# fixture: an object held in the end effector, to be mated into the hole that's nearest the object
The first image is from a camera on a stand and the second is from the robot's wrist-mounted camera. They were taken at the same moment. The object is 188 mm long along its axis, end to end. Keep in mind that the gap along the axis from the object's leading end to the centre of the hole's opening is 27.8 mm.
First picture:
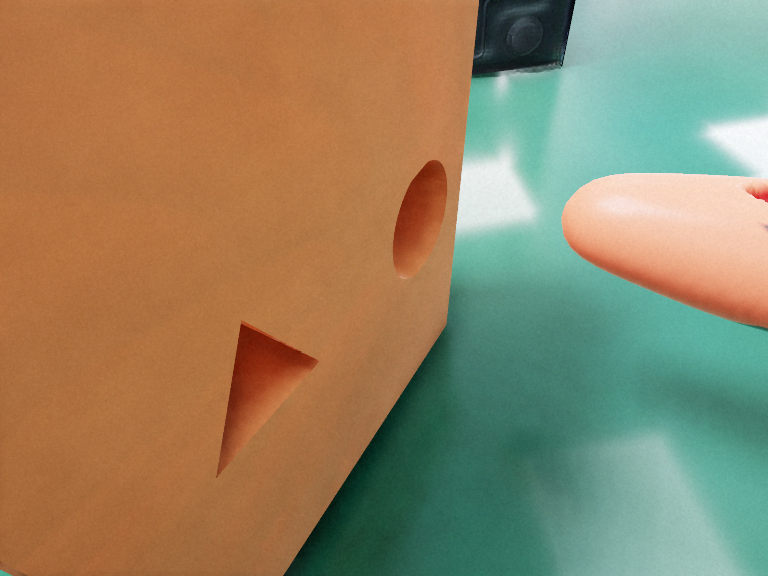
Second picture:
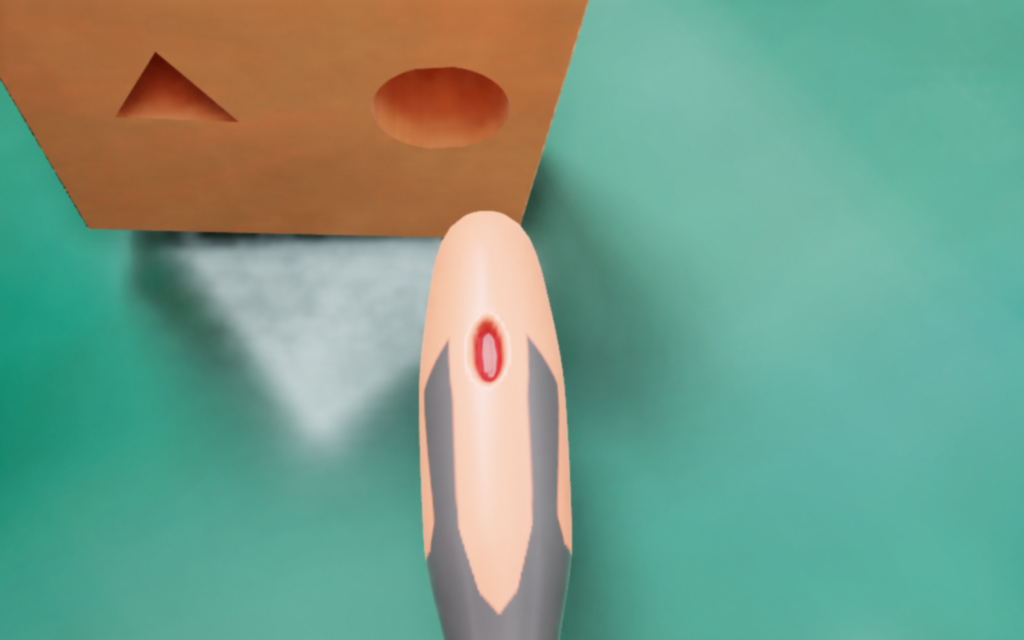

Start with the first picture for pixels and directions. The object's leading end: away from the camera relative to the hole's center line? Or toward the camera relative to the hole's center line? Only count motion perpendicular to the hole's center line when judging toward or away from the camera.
Away
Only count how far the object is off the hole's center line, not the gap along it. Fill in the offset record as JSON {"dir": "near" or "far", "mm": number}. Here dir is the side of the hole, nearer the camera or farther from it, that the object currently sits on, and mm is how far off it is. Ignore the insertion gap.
{"dir": "far", "mm": 2.5}
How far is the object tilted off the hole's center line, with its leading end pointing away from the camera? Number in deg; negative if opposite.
0
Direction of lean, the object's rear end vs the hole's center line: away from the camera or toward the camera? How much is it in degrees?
0°
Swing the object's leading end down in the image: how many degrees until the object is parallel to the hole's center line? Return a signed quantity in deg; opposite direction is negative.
0
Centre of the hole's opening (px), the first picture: (422, 221)
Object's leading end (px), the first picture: (563, 210)
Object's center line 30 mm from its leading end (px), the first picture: (745, 250)
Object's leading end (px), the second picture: (484, 216)
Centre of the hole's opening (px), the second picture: (441, 110)
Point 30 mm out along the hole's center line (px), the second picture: (443, 243)
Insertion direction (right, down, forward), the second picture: [-0.05, -0.92, 0.39]
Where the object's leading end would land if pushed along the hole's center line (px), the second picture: (479, 91)
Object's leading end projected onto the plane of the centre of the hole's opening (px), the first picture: (436, 182)
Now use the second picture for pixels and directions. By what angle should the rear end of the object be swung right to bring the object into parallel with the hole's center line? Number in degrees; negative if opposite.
0
